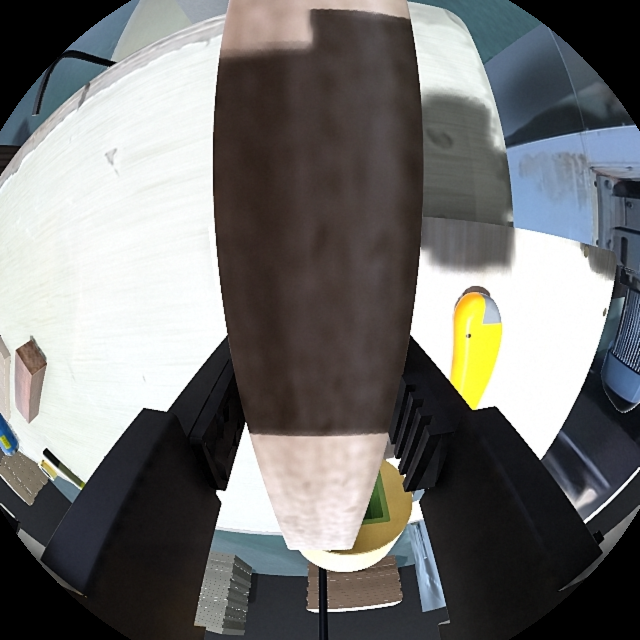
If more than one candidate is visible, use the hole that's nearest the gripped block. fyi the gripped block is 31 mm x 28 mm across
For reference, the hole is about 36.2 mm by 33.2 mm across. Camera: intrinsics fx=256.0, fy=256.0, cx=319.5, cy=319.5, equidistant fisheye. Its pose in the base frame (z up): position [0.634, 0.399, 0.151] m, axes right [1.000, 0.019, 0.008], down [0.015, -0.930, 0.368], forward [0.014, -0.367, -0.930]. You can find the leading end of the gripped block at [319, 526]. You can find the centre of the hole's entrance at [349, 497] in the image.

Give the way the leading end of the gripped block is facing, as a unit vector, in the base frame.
[0.02, -1.00, -0.03]

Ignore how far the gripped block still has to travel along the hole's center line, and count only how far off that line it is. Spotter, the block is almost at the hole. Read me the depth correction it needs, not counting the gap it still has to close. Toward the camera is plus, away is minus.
-25.4 mm

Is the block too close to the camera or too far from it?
Too close

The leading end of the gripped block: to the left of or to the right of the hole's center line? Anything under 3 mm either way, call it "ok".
left

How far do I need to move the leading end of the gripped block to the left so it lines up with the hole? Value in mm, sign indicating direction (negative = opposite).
-14.9

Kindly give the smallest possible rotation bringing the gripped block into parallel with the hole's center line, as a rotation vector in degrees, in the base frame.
[-2, 0, 1]

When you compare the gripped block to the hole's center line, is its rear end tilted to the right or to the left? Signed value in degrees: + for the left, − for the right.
-1

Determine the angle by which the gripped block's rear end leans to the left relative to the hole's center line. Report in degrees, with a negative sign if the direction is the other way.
-1

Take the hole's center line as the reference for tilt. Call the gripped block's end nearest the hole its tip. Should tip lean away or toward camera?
toward

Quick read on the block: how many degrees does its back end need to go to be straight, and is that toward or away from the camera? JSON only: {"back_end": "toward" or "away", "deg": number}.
{"back_end": "away", "deg": 2}
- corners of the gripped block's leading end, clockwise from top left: [291, 504], [348, 503], [352, 549], [288, 550]
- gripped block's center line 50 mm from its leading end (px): [319, 482]
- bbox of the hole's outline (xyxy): [318, 473, 383, 522]
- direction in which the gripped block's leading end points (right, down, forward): [0.00, 0.92, 0.40]
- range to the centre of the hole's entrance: 16.5 cm
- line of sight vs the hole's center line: 29°
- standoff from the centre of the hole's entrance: 9.5 mm
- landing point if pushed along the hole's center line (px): [320, 532]
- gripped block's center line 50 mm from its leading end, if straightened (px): [317, 478]
